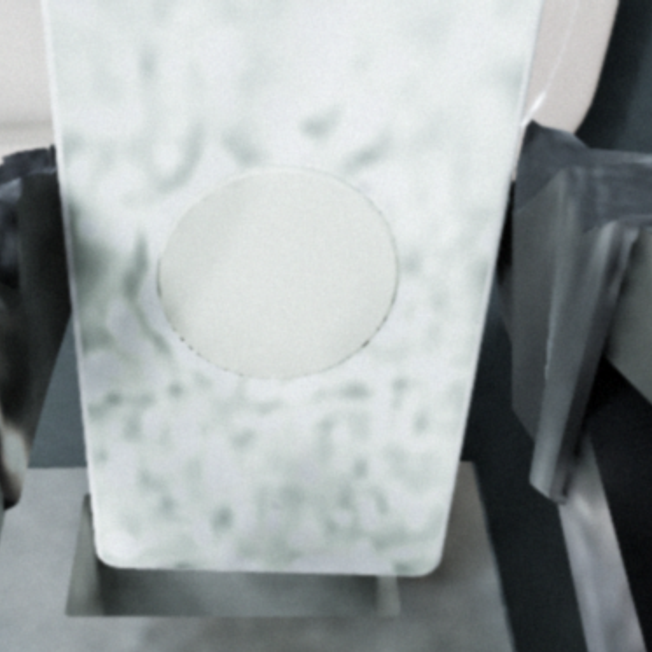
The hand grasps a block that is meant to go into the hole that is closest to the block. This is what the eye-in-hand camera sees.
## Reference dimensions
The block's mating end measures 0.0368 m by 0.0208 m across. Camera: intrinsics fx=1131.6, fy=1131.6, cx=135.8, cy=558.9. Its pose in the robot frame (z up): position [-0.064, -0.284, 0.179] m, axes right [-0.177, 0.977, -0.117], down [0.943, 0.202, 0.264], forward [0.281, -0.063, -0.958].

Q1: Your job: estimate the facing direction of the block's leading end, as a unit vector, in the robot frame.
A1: [0.85, 0.16, -0.50]
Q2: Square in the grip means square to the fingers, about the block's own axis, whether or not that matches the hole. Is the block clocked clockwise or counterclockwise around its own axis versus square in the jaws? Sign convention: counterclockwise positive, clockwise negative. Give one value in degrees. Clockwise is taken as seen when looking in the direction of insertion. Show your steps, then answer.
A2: Across its leading end, its midline runs from (110, 505) to (428, 513)
Square in the fingers, that would run from (110, 506) to (428, 512)
So it's rolled about 1° clockwise
Final answer: -1
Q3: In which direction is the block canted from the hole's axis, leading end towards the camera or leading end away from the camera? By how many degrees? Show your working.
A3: If it were straight, the block would be seen about 48° from end-on
It's seen about 47° from end-on
Its tail end leans 48 - 47 = 1° towards the camera, so its leading end points away from the camera
Final answer: Away, 1°
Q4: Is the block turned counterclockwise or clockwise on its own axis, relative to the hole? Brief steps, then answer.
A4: Across its leading end, its midline runs from (110, 505) to (428, 513)
Matched to the hole, that would run from (110, 509) to (428, 509)
So it's rolled about 2° clockwise
Final answer: Clockwise
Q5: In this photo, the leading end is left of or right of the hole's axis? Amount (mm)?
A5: Right, 4.2 mm
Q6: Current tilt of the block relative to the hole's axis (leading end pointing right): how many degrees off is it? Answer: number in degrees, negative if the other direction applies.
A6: -1
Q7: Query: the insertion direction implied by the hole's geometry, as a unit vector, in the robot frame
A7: [0.86, 0.18, -0.48]
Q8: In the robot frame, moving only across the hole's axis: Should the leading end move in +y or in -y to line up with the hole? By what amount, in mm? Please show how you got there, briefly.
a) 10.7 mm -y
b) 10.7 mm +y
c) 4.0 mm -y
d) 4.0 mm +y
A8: Move right ≈ -4.2 mm, along [-0.22, 0.97, -0.03]
Move away from the camera ≈ -0.6 mm, along [-0.47, -0.13, -0.88]
y: -4.2 × 0.97 + -0.6 × -0.13 = -4.0 mm
Final answer: c
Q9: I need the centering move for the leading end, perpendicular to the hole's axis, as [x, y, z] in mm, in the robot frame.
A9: [1.2, -4.0, 0.6]
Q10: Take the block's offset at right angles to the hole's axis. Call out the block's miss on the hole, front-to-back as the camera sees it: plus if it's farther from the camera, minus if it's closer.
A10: +0.6 mm
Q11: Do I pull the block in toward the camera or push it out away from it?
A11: Pull it in toward the camera, 0.6 mm.
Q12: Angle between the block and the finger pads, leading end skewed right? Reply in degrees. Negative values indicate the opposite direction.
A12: 1
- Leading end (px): (267, 509)
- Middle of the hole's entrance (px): (231, 550)
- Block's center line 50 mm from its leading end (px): (277, 68)
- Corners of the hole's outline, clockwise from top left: (84, 492), (385, 488), (401, 616), (64, 616)
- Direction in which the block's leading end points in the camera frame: [0.07, 0.70, 0.71]
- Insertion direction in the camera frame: [0.08, 0.72, 0.69]
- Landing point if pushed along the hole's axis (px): (267, 545)
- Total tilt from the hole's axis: 2°
